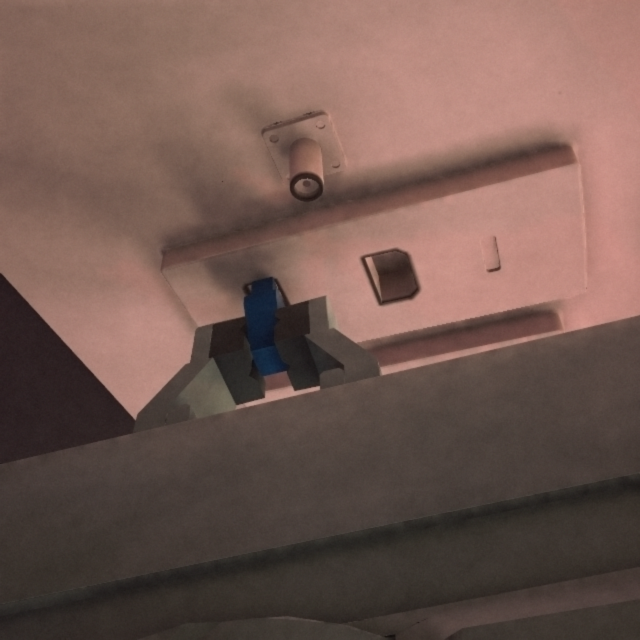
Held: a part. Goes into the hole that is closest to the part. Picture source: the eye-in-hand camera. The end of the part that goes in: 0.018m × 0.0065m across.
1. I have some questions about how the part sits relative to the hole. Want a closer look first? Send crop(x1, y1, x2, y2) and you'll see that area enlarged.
crop(180, 200, 370, 390)
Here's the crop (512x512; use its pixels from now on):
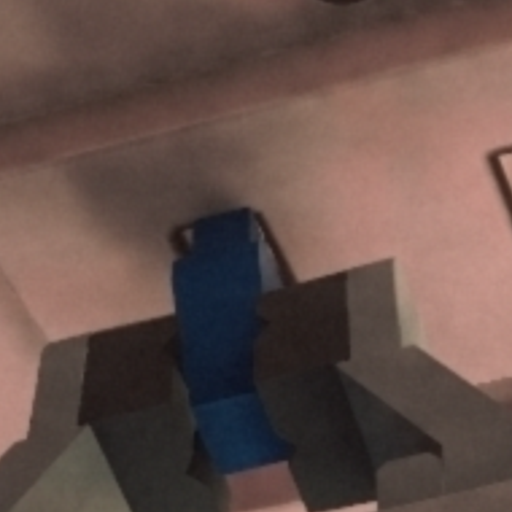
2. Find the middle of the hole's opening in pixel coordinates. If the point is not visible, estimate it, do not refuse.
(248, 284)
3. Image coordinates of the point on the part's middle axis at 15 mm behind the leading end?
(247, 362)
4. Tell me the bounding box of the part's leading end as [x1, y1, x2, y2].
[192, 204, 302, 344]
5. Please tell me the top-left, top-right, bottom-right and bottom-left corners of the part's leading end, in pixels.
(192, 220), (249, 204), (302, 330), (248, 344)
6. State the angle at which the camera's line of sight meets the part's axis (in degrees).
36
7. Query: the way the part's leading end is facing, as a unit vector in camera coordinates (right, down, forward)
[-0.04, -0.61, 0.79]
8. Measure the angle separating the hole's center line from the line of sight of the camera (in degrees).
48
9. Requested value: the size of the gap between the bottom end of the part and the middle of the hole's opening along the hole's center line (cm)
0.27
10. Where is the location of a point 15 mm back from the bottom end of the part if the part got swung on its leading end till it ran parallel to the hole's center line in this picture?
(246, 382)
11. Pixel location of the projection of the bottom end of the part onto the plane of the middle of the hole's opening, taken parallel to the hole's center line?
(249, 258)
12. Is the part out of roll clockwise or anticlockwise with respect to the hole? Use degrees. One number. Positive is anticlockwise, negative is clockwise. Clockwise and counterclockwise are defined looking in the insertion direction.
-1
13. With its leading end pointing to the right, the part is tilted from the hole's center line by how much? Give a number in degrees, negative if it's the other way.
0
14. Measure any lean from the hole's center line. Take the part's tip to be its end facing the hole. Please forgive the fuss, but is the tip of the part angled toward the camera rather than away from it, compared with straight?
No
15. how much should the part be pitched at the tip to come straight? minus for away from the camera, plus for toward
+11°
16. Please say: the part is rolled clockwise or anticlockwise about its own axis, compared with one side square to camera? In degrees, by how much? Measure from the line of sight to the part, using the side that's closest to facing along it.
20 deg anticlockwise
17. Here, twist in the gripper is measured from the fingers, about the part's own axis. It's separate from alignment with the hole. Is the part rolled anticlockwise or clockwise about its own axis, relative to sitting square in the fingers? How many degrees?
1 deg anticlockwise
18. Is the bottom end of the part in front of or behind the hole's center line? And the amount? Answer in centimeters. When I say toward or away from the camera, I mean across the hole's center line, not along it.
0.41 cm in front
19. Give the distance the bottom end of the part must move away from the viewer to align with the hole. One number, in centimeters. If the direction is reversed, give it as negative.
+0.41
